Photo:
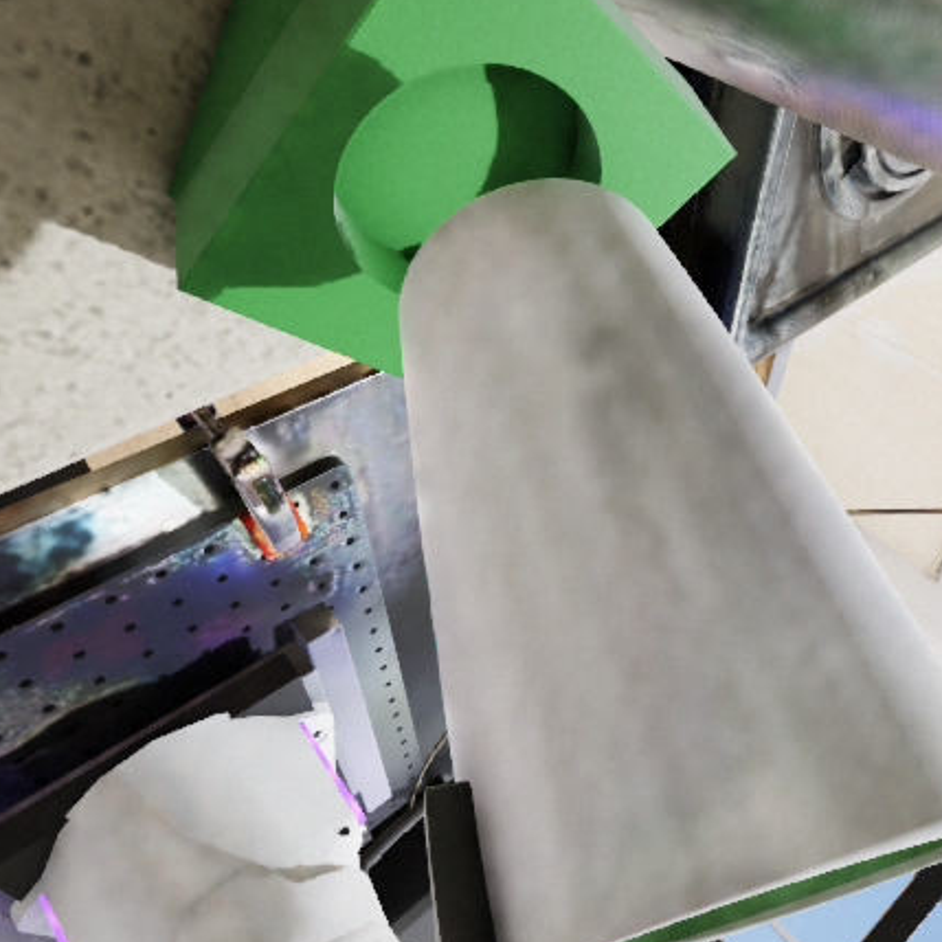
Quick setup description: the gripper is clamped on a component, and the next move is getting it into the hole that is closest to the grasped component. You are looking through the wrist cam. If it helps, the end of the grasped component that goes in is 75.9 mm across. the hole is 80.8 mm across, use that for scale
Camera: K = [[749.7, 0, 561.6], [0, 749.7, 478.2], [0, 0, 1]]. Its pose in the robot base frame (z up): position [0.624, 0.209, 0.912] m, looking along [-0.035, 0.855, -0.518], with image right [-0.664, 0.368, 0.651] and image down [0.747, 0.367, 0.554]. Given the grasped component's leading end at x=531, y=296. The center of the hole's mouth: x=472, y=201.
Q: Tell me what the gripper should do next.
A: Tilt the component's rear end 3° away from the viewer, pivoting on its leading end. Shift the component 6.4 mm to the left and 2.1 mm toward the viewer. Then slide it straight in.
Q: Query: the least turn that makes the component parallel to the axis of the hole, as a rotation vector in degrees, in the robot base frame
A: [-3, 1, 2]
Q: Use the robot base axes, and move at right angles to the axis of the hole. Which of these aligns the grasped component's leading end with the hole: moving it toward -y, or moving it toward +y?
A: -y
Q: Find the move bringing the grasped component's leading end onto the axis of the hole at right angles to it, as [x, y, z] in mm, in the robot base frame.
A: [5.2, -3.3, -2.7]
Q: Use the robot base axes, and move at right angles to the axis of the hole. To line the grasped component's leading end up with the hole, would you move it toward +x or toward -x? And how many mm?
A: 5.2 mm +x
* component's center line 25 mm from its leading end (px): x=555, y=360
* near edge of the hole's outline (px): x=423, y=72
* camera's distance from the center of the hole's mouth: 23.8 cm
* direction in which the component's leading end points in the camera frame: [-0.26, -0.78, 0.57]
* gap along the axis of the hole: 42.9 mm
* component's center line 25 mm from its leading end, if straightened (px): x=557, y=364
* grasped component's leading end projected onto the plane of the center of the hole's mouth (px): x=495, y=199
